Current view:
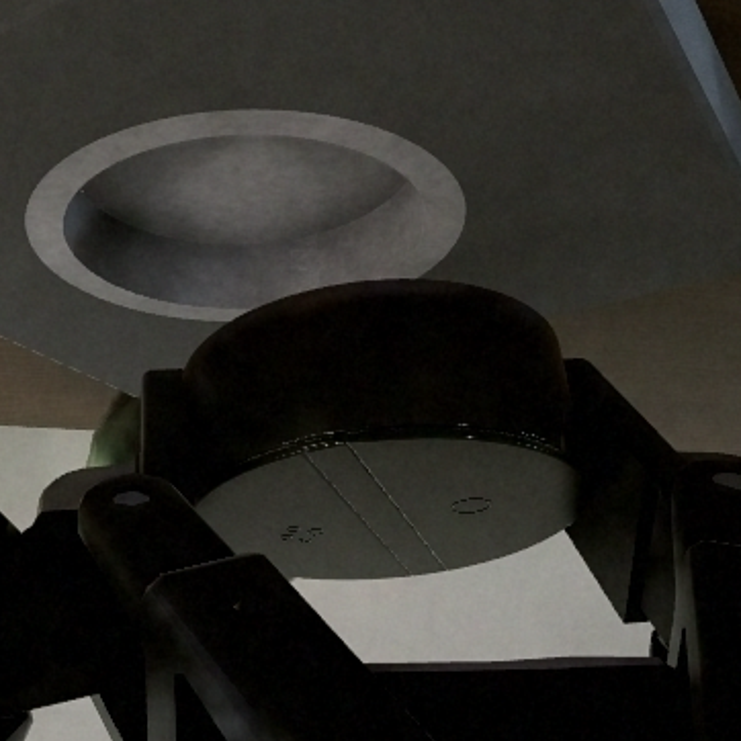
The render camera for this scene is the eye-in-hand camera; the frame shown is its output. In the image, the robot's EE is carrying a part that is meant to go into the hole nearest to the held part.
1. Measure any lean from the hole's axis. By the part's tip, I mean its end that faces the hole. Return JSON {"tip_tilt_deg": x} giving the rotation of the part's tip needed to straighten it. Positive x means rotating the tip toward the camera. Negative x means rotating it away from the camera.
{"tip_tilt_deg": 7}

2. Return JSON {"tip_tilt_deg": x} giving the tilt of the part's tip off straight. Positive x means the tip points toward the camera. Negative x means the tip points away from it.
{"tip_tilt_deg": -7}

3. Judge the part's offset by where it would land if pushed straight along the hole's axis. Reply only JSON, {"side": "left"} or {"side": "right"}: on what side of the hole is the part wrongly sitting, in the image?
{"side": "right"}

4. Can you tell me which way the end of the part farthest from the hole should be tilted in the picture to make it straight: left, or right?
Left

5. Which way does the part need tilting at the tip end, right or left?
Right

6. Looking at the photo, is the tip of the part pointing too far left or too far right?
It's pointing too far left.
